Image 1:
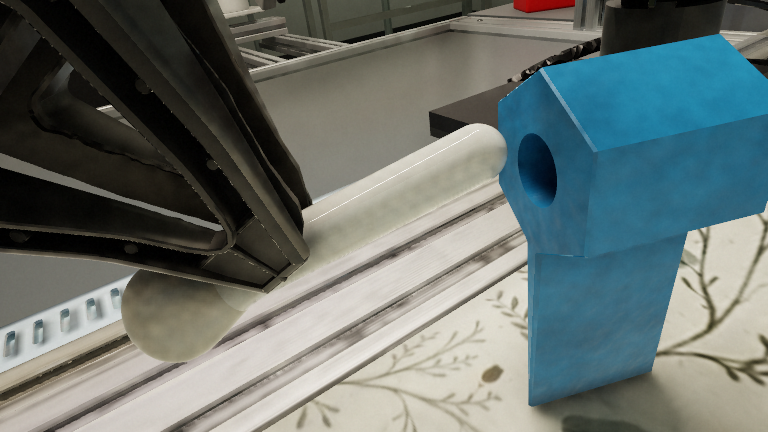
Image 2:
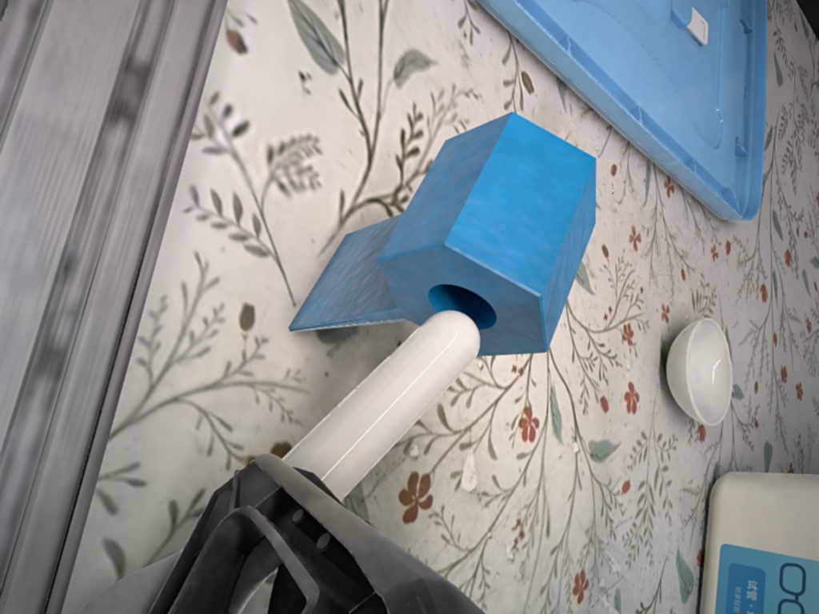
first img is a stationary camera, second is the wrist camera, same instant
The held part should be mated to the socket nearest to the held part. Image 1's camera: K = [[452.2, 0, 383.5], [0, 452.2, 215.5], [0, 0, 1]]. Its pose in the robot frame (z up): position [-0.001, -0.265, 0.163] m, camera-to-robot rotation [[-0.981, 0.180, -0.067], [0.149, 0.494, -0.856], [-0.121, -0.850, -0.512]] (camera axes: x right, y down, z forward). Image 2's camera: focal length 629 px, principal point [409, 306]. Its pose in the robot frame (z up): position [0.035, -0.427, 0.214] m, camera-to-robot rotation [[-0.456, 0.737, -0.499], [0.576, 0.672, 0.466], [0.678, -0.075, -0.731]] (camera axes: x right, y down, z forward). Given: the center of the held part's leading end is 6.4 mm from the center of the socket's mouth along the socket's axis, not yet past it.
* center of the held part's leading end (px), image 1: [504, 139]
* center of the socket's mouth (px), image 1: [535, 171]
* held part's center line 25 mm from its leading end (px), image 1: [404, 191]
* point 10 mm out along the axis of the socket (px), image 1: [494, 180]
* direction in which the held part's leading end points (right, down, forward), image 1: [0.88, -0.45, -0.17]
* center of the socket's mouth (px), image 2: [461, 307]
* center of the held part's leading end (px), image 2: [470, 319]
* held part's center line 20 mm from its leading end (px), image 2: [405, 384]
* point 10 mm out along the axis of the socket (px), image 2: [445, 342]
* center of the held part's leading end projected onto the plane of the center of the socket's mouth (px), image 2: [480, 297]
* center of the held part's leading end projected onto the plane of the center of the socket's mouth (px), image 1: [531, 133]
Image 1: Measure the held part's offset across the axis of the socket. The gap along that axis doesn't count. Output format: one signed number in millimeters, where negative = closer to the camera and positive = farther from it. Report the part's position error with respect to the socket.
-1
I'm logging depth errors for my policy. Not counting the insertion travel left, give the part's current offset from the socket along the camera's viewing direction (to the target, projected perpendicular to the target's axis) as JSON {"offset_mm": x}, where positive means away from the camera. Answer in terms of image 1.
{"offset_mm": -1}
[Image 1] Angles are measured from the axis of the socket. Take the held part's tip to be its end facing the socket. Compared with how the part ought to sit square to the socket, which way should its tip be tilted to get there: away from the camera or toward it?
Away from the camera
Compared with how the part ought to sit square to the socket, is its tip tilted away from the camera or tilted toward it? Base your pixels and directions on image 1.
Toward it
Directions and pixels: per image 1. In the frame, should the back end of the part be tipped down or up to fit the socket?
up
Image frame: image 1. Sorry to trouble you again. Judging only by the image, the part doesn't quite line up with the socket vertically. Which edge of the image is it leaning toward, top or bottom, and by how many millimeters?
Top, 8 mm
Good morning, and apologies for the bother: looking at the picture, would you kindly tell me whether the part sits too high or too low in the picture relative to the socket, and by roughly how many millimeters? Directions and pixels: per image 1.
Too high, by 8 mm
